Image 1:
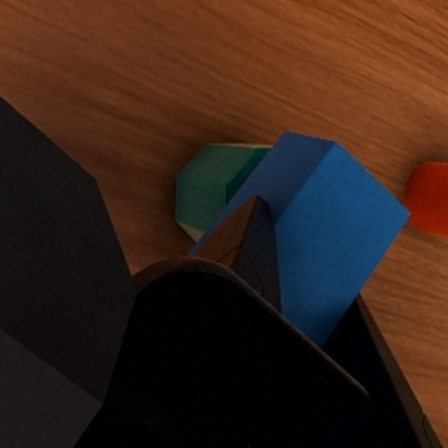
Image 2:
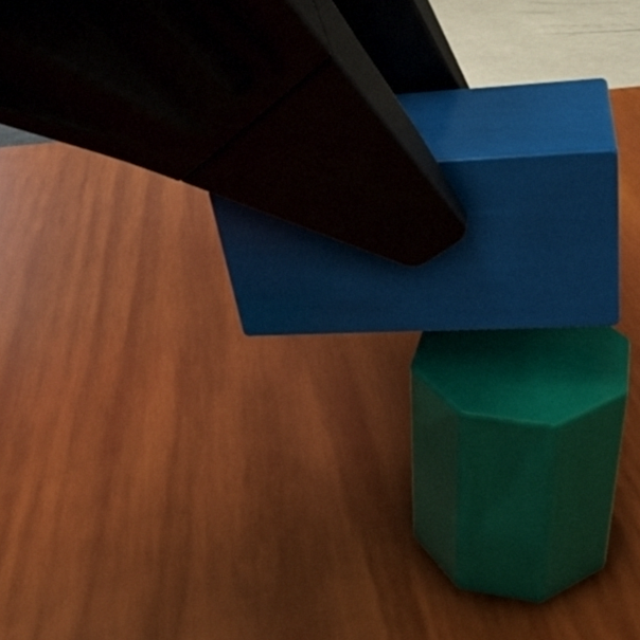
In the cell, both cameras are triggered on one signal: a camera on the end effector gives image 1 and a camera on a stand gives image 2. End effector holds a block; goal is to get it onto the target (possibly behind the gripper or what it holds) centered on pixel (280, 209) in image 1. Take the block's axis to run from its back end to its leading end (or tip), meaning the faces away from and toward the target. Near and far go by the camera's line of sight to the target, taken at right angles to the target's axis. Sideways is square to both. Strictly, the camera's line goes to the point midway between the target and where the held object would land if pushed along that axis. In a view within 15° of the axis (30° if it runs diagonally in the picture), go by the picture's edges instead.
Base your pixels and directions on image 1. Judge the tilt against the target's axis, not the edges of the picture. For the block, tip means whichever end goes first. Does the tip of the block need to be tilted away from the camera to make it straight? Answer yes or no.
no
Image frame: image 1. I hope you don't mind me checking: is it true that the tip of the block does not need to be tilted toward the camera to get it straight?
No
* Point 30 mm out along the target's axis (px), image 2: (530, 191)
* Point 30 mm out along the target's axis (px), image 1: (338, 224)
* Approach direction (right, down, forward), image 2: [0.04, 0.85, 0.53]
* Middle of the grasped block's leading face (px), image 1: (252, 250)
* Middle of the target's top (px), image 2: (521, 351)
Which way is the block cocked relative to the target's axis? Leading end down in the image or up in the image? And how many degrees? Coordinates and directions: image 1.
Up, 5.4 deg
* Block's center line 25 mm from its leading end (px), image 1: (292, 279)
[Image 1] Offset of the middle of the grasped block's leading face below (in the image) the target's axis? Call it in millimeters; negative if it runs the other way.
12.6
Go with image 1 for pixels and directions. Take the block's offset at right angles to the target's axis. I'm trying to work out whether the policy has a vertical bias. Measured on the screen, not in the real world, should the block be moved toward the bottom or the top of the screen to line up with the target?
Top
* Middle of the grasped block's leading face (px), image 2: (432, 285)
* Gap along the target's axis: 9.1 mm
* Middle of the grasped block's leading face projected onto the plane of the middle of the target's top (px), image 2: (433, 329)
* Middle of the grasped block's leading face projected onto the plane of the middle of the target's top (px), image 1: (238, 244)
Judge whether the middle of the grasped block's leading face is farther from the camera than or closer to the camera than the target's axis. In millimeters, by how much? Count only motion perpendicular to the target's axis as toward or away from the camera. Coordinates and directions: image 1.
Closer, 9.6 mm
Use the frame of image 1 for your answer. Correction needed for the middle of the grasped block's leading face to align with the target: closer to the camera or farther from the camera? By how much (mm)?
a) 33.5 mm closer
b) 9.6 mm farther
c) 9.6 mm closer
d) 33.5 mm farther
b
